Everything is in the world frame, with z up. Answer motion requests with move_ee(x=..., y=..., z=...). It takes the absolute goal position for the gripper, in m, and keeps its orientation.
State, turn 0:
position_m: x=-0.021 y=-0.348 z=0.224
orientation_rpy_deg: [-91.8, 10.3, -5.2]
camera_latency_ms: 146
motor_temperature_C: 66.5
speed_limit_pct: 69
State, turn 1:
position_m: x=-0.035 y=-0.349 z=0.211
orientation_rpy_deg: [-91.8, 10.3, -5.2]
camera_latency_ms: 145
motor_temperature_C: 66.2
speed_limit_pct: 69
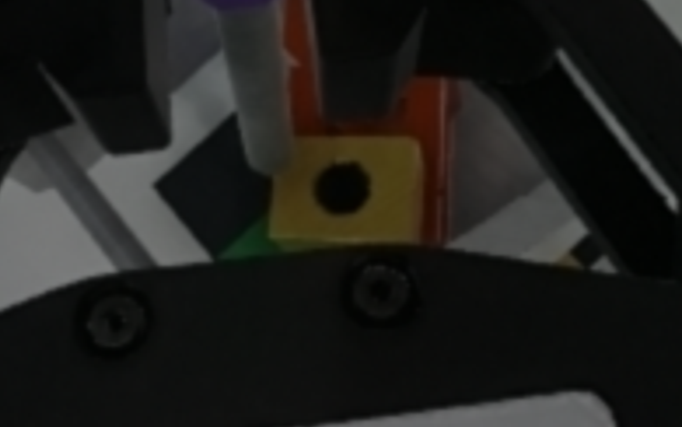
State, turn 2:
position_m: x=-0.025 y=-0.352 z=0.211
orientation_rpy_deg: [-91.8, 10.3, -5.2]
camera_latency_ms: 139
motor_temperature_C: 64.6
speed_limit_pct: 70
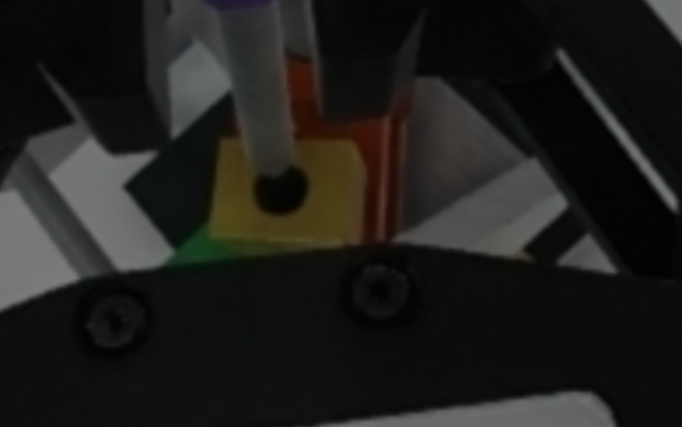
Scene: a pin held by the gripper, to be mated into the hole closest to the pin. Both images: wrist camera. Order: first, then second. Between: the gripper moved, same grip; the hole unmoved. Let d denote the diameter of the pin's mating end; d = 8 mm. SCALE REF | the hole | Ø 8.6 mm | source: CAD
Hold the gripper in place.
move_ee(x=-0.025, y=-0.352, z=0.211)
